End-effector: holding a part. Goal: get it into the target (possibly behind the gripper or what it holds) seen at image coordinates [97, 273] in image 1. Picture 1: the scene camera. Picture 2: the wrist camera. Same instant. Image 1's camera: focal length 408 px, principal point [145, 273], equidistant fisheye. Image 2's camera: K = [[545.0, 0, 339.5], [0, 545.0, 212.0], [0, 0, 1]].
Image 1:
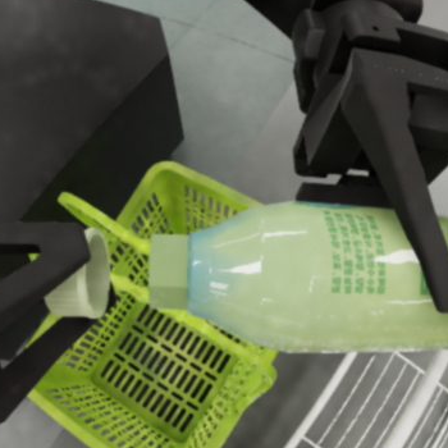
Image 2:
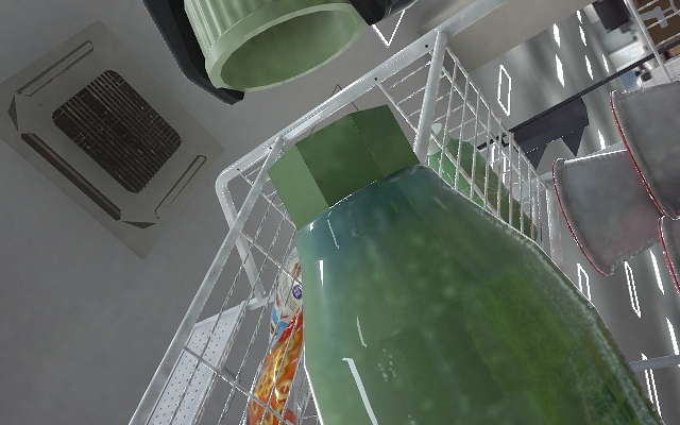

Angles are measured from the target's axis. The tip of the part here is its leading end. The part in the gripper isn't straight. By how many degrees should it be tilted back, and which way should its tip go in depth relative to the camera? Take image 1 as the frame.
4.6°, tip away from the camera
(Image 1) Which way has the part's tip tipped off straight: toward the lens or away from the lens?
Toward the lens, by 4.6°.
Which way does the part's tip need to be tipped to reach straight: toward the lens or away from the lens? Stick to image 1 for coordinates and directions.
Away from the lens, by 4.6°.
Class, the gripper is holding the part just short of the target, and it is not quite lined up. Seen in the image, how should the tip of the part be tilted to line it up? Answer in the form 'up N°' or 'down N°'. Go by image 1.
down 3.0°
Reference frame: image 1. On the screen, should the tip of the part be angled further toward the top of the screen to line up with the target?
No
